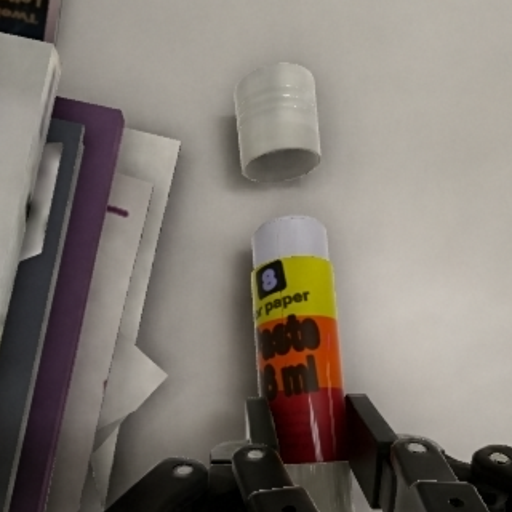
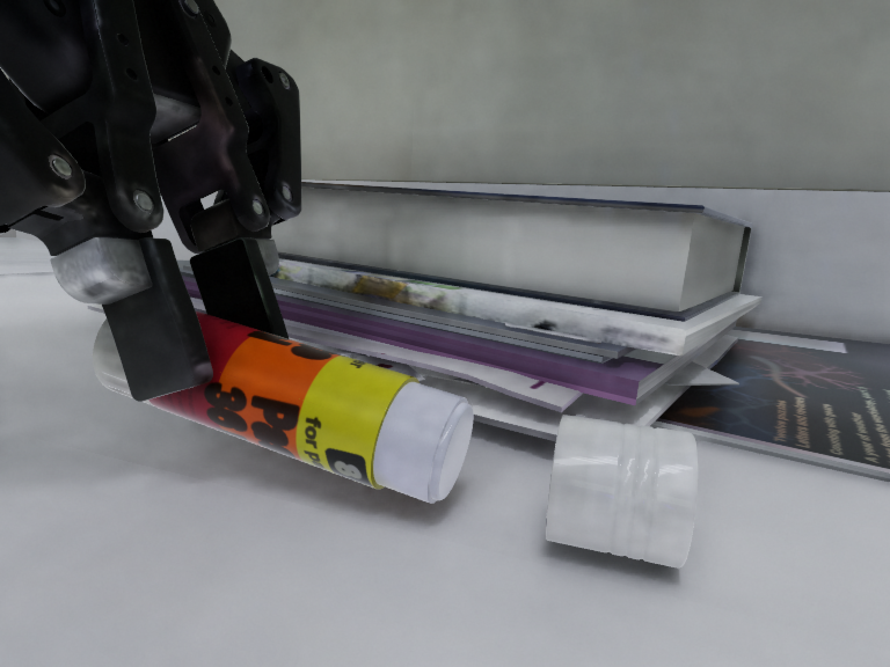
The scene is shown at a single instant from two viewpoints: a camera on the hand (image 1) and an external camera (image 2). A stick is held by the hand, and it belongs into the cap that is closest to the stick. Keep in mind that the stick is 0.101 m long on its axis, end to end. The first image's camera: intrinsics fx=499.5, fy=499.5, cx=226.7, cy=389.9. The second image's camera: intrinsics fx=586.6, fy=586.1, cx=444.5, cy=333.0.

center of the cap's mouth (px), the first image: (281, 166)
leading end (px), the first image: (288, 230)
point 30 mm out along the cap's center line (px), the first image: (288, 248)
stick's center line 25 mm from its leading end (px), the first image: (293, 296)
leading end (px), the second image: (457, 452)
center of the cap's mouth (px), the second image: (555, 476)
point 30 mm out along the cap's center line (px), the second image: (433, 454)
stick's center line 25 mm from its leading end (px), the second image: (366, 422)
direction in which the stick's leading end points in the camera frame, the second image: [0.92, 0.26, -0.28]
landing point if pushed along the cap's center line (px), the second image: (555, 469)
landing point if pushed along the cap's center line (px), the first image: (282, 164)

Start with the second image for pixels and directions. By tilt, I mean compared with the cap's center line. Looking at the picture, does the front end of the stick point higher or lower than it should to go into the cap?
lower

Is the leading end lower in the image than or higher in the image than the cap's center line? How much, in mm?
1 mm higher

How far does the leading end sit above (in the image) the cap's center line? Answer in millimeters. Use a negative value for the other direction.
1

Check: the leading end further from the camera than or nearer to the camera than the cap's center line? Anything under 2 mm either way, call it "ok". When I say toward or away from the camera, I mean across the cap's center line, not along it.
ok

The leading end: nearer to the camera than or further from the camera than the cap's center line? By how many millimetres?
1 mm nearer
